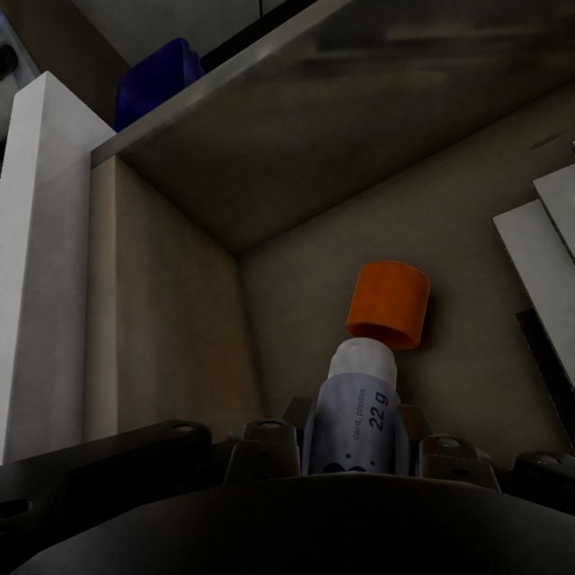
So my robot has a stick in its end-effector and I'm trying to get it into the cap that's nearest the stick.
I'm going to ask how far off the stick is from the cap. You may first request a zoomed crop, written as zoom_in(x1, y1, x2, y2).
zoom_in(260, 310, 480, 530)
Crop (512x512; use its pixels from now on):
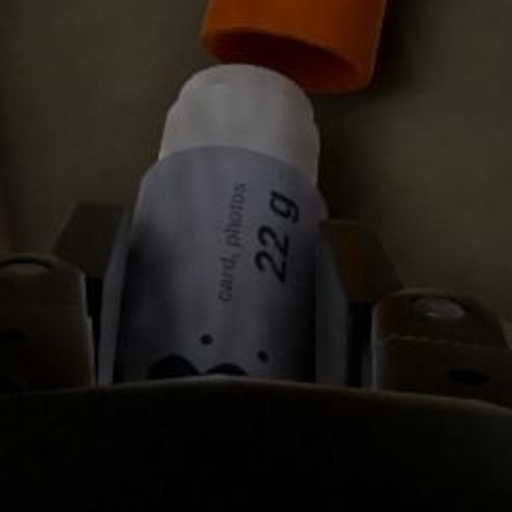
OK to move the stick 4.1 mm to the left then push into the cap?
No. That move goes the wrong way. Swing the stick's rear end 4° to the left and 26° further from the camera, pivoting on its leading end. Shift the stick 4.1 mm to the right. Then guide it straight in.
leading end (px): [244, 111]
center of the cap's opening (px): [283, 62]
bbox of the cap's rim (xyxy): [208, 32, 361, 90]
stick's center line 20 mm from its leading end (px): [230, 216]
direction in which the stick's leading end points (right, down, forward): [0.21, -0.65, 0.73]
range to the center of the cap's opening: 19.0 cm
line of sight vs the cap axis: 72°
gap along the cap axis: 9.1 mm
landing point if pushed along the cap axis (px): [257, 56]
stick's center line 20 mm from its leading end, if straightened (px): [215, 238]
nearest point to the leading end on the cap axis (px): [271, 117]
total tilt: 27°
